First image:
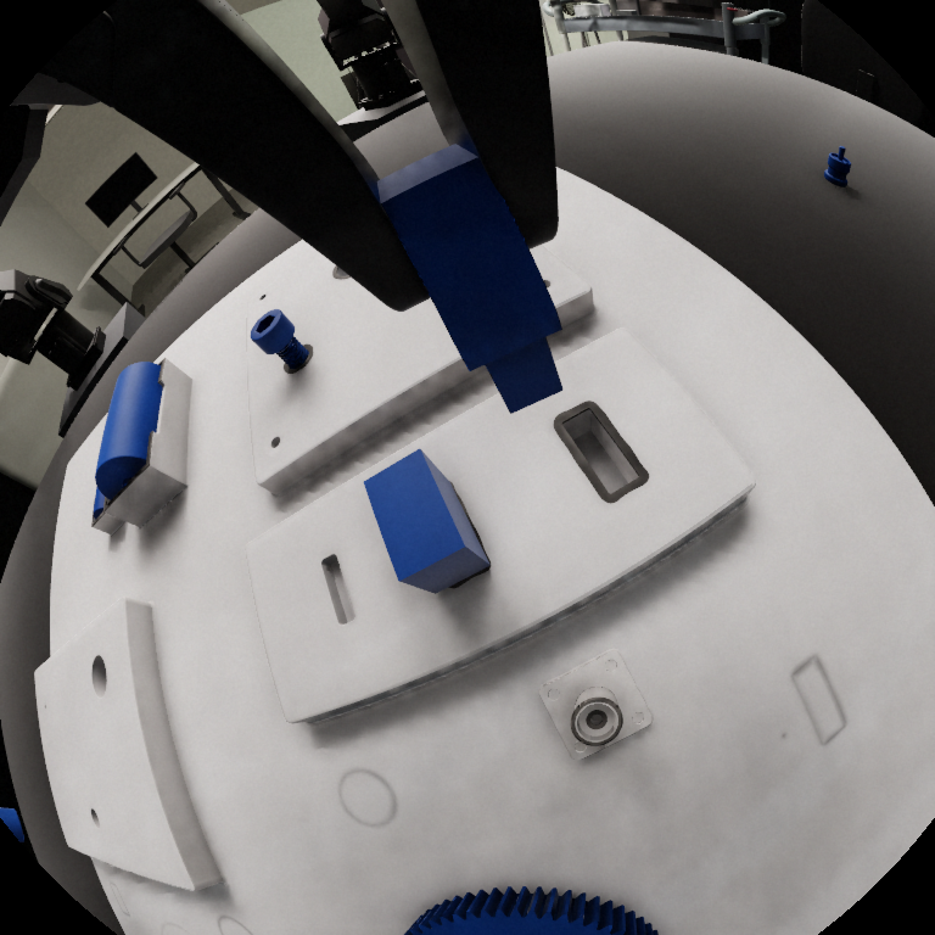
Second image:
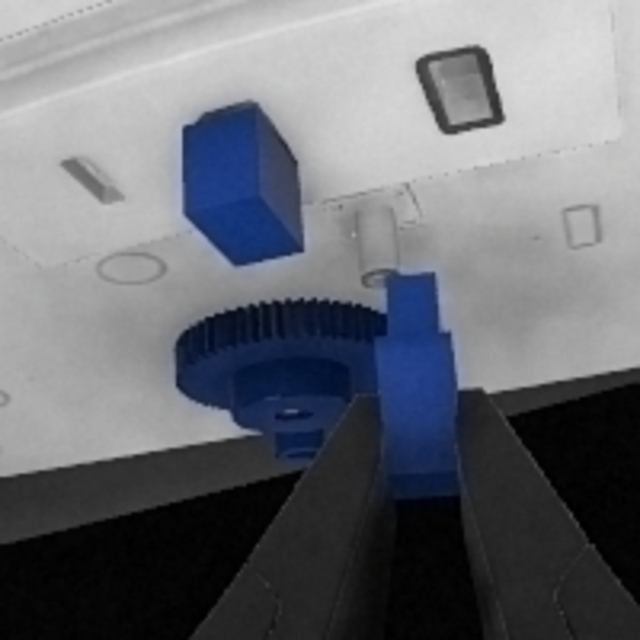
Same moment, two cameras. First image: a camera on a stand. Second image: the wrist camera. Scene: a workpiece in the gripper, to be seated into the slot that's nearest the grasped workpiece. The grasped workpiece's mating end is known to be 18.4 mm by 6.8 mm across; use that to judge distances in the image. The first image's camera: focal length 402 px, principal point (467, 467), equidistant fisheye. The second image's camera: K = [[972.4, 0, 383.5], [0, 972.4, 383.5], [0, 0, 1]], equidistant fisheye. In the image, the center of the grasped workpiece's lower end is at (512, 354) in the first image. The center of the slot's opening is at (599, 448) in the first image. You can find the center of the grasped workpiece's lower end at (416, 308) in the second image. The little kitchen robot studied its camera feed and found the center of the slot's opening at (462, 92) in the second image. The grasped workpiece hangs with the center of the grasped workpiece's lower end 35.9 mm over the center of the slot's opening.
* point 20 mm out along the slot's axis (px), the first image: (598, 393)
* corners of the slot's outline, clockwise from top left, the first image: (560, 423), (589, 406), (640, 476), (609, 495)
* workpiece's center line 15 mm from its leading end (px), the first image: (469, 260)
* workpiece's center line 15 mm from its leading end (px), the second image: (421, 405)
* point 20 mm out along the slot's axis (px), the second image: (481, 201)
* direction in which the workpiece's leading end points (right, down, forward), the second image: [-0.03, -0.90, 0.43]
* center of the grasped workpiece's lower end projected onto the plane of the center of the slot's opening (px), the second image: (389, 100)
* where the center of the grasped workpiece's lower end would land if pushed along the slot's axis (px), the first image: (547, 466)
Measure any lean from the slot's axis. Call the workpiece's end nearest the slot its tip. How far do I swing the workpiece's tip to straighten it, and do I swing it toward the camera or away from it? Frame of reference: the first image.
5.7°, away from the camera
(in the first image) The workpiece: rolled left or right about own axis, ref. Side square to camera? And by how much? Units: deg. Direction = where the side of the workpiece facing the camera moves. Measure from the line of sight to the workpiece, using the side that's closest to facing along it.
2.6° right
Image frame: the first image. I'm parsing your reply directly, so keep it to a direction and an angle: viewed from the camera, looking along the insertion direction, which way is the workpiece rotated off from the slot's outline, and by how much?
clockwise 8.1°
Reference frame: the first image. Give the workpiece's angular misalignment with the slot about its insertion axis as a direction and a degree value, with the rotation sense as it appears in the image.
clockwise 8.1 deg
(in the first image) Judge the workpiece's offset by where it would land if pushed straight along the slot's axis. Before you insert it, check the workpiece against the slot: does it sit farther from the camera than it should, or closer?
Closer
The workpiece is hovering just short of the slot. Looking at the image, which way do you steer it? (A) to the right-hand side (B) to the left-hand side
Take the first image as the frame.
A
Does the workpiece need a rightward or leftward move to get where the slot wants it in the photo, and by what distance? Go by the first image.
Rightward, 11 mm
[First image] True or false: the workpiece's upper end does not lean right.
true
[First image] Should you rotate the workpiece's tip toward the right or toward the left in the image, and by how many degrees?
Toward the left, 5.0°
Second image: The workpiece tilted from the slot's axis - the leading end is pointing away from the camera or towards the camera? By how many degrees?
6.9° away
